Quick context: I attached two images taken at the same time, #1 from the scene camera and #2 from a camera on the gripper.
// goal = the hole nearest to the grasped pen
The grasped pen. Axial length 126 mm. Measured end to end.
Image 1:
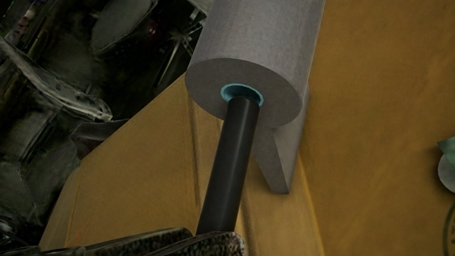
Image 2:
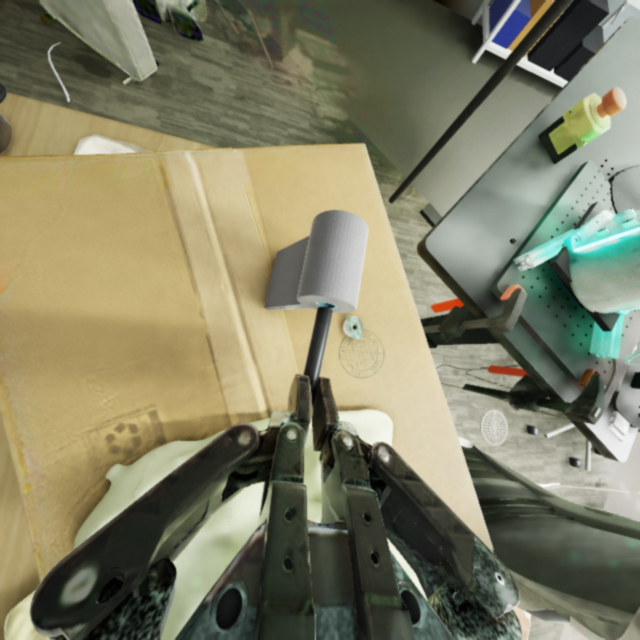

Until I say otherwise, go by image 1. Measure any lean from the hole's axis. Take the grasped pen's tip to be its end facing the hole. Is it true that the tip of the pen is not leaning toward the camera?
No

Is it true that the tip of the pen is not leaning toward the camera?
No

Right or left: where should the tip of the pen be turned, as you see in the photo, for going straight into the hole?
right

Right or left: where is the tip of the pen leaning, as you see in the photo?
left

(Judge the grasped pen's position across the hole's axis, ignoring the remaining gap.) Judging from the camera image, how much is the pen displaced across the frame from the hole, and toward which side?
1.4 mm toward the right

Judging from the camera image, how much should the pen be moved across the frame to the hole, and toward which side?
1.4 mm toward the left
